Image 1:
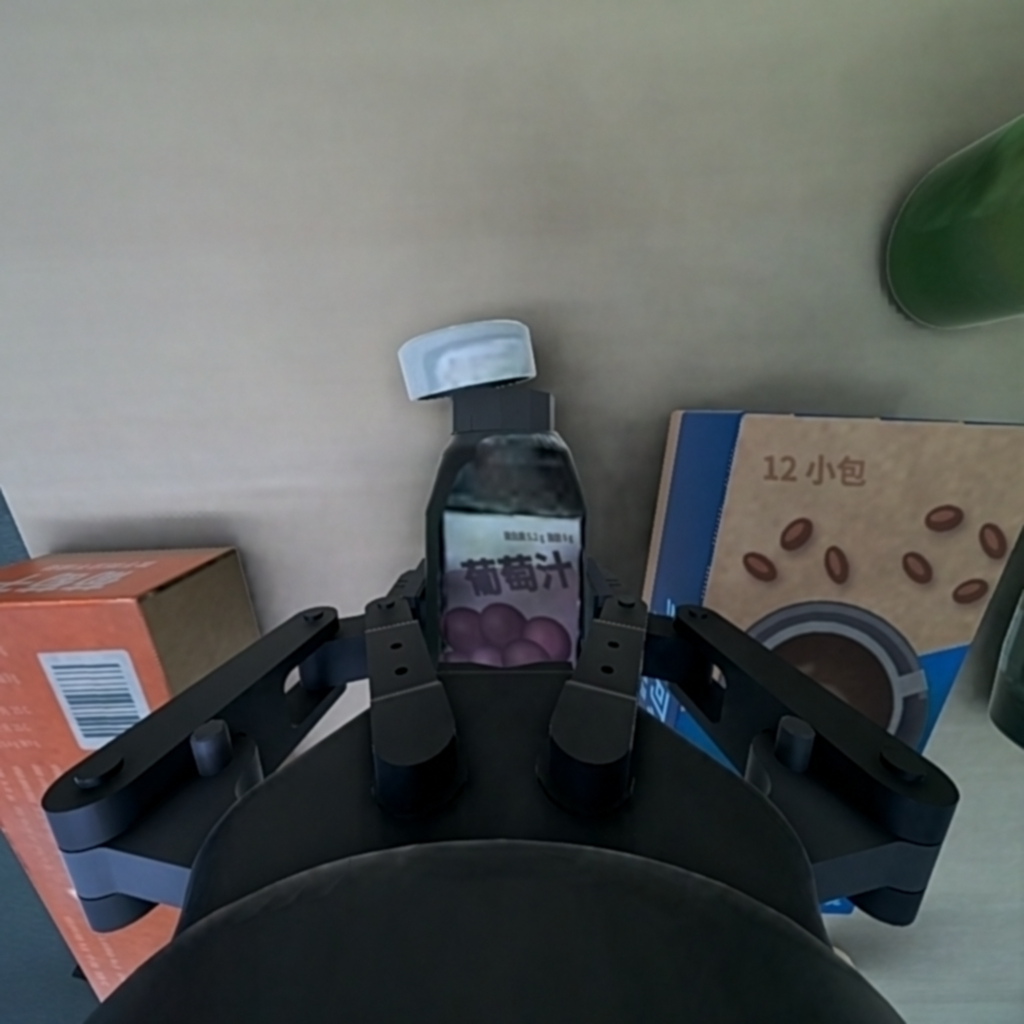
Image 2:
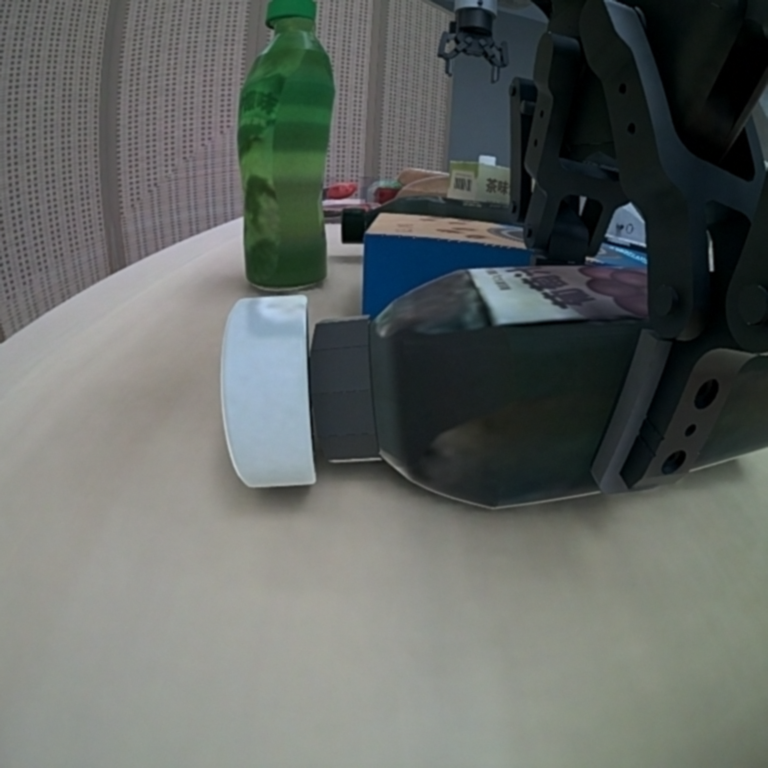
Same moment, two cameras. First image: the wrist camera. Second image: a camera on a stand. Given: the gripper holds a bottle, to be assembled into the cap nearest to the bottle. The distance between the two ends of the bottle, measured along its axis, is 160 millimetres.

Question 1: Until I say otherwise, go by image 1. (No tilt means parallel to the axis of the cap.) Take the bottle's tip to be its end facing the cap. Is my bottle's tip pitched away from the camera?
Yes.

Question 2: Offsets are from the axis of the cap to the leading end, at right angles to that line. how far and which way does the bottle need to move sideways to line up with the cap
9.0 mm left

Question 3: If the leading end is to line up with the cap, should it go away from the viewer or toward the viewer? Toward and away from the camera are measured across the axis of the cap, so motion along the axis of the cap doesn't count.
toward

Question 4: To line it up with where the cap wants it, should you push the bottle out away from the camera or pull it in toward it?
Pull in

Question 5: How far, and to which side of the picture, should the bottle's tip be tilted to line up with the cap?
10° to the left
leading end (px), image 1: [502, 397]
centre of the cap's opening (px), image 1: [473, 388]
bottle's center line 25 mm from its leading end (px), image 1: [502, 468]
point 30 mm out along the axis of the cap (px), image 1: [491, 474]
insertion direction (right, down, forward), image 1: [-0.18, -0.95, -0.26]
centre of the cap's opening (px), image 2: [309, 389]
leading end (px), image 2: [327, 391]
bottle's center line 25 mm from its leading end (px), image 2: [425, 383]
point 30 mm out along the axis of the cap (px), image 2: [435, 383]
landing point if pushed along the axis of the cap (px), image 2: [310, 392]
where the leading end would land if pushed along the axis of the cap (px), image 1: [499, 384]

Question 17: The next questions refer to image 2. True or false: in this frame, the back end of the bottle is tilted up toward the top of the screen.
True

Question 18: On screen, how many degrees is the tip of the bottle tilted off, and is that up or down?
2°, down

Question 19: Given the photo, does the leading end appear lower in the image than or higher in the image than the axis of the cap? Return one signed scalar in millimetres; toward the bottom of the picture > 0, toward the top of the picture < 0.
0.7
